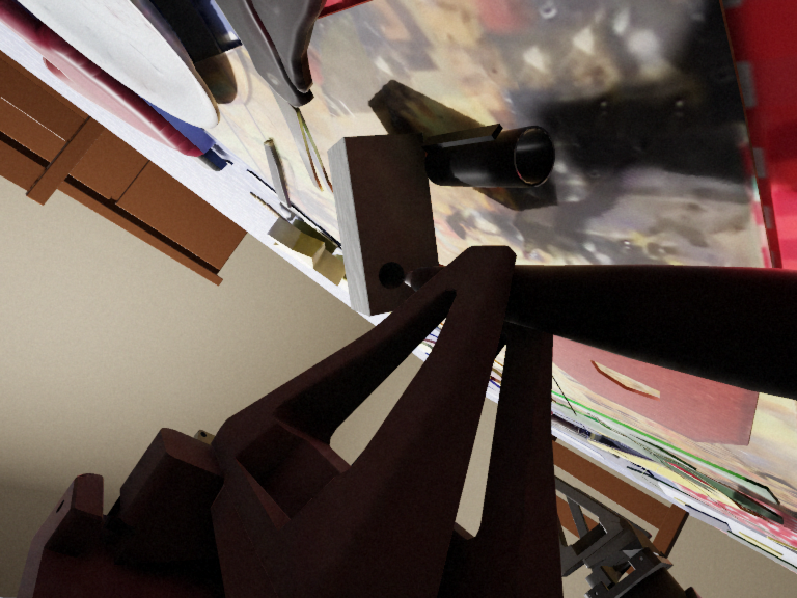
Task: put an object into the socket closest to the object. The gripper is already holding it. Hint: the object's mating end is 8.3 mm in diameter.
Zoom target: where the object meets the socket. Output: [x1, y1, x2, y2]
[350, 230, 460, 340]
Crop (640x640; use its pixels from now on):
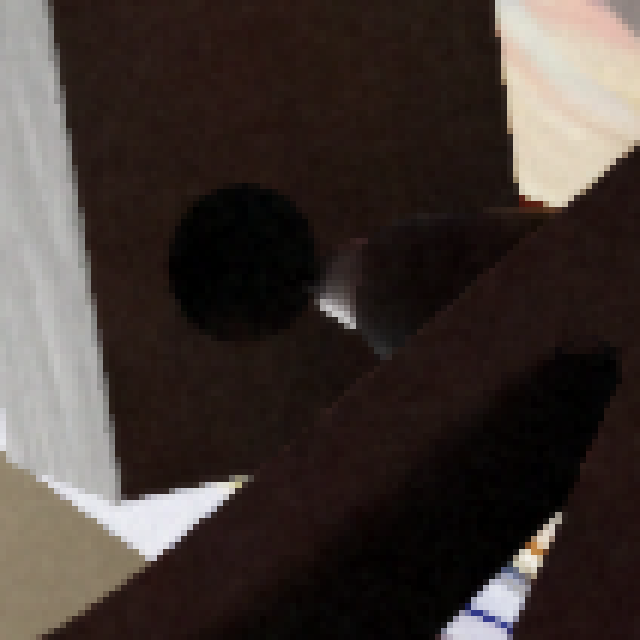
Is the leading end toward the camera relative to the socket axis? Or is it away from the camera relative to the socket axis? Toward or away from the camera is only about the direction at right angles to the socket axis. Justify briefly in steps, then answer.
Leading end at [305, 274], socket at [244, 264]
Gap along the axis ≈ 2.3 mm
Pushed straight in, it lands at [291, 272]
Its miss has a component of 47.5 px away from the camera
Scale that way ≈ 16.07 px/mm
Offset = 47.5 / 16.07 = 3.0 mm
Final answer: away
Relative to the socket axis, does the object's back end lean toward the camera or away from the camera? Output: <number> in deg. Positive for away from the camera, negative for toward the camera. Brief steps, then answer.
If it were straight, the object would be seen about 23° from end-on
It's seen about 30° from end-on
Its back end leans 30 - 23 = 7° away from the camera, so its leading end points toward the camera
Final answer: +7
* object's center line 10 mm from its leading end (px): [397, 287]
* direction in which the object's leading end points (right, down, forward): [-0.49, -0.11, 0.87]
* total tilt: 7°
